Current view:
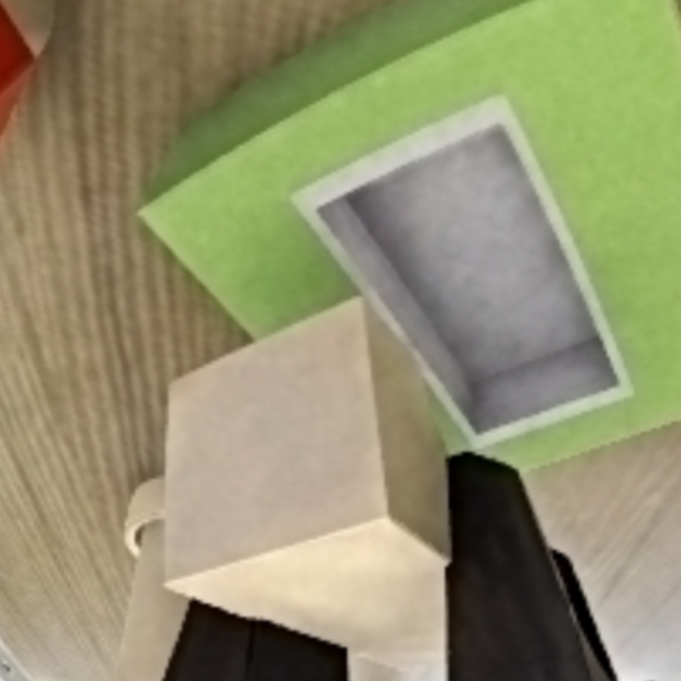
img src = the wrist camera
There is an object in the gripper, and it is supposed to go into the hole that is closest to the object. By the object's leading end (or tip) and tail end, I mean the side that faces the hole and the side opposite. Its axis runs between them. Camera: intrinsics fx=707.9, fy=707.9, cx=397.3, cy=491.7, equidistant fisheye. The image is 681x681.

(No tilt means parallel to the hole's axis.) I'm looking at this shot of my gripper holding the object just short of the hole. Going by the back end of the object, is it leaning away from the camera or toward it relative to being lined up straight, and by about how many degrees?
Away from the camera, 10°

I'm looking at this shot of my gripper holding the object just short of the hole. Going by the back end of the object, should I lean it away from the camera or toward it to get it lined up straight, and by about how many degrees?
Toward the camera, 10°

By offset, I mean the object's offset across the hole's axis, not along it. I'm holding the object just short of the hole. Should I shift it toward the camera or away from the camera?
I should shift it away from the camera.

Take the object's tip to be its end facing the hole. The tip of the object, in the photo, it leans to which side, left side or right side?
left

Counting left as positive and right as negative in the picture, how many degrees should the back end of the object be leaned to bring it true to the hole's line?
4°

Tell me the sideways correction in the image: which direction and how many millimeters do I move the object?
Right, 21.4 mm

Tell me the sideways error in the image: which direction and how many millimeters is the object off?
Left, 21.4 mm
